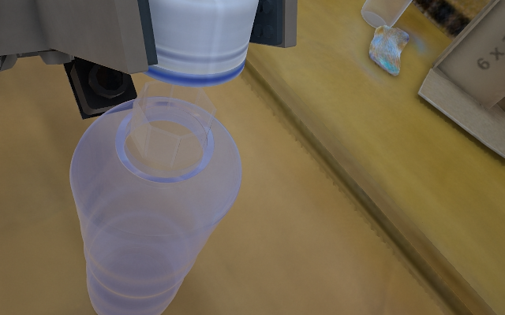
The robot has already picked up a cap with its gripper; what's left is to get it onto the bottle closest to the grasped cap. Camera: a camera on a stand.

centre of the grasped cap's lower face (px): (185, 51)
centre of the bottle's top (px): (177, 106)
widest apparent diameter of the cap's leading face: 125 px
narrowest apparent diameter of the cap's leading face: 63 px
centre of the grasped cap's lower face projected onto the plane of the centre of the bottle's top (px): (171, 112)
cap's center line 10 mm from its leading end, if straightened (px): (192, 21)
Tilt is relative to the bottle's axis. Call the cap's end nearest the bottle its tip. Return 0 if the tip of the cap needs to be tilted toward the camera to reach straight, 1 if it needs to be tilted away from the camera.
1
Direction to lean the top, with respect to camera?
Toward the camera.
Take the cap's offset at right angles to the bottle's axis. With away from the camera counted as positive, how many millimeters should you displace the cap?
3.4 mm
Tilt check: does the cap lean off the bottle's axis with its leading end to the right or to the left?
right
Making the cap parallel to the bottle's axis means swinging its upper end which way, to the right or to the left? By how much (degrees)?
6.4° right
